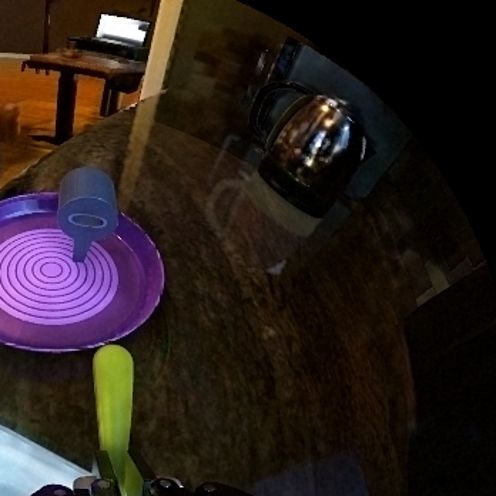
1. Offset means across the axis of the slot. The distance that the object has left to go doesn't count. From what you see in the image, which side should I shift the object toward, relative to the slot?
The left
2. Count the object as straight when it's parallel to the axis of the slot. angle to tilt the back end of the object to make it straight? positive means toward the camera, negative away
+14°
